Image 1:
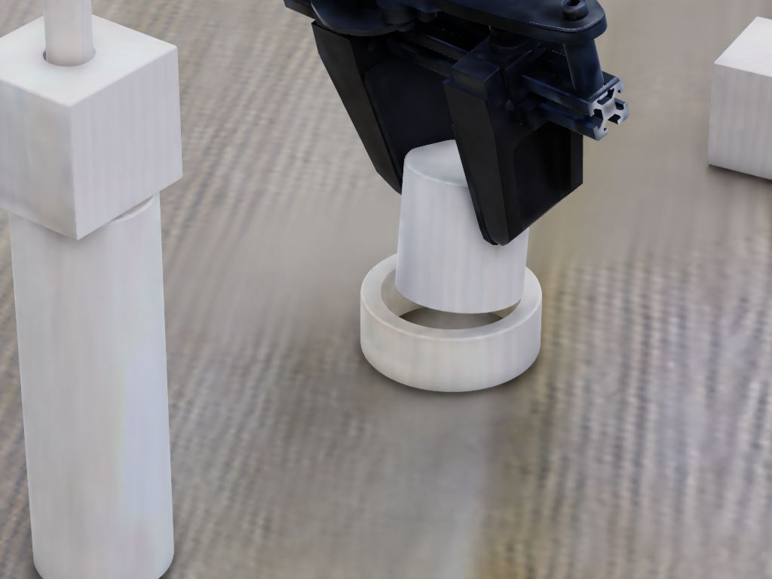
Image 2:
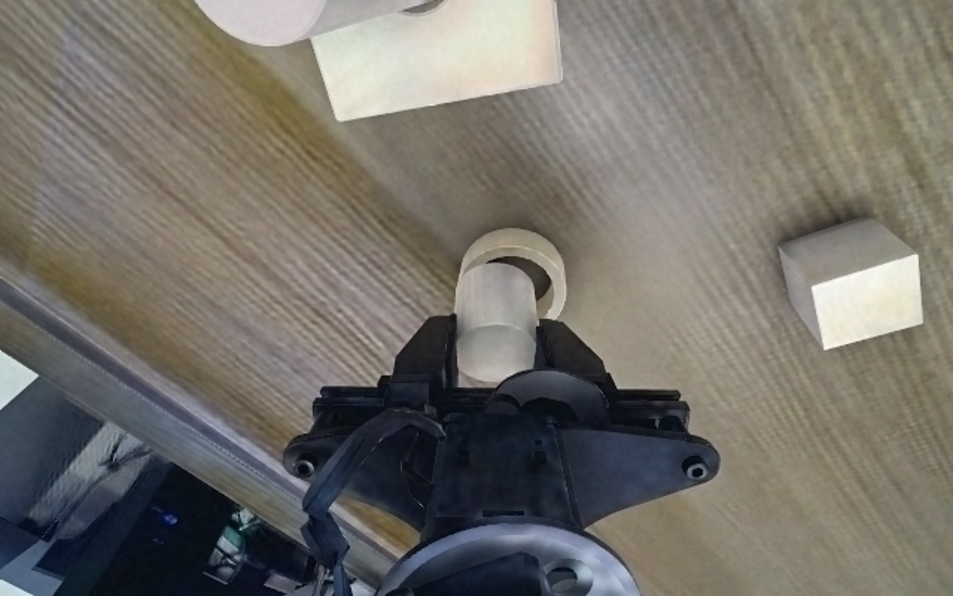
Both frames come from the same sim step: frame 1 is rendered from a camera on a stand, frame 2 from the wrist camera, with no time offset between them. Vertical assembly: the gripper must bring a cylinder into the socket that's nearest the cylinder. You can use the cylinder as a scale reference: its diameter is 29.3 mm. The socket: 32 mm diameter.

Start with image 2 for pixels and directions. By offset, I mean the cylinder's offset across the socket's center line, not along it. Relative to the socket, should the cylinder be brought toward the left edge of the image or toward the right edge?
It should be brought toward the right edge.

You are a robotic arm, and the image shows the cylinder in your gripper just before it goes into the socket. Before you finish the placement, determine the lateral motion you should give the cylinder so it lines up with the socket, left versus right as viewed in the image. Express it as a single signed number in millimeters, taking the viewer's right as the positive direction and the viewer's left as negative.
+6.1 mm

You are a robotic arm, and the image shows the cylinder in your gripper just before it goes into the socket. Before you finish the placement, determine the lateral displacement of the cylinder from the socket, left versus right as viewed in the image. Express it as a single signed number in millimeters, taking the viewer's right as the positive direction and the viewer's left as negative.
-6.1 mm

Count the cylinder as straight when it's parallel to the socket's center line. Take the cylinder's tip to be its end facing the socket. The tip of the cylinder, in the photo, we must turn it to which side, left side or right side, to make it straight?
right

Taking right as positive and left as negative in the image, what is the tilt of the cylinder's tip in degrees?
-5°

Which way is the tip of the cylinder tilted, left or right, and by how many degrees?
Left, 5 degrees

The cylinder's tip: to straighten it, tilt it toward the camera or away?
Away, by 9°.

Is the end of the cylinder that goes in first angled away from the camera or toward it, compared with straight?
toward

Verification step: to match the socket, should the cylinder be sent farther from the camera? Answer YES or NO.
YES

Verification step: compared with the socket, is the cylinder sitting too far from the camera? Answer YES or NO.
NO

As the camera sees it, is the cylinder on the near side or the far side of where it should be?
the near side
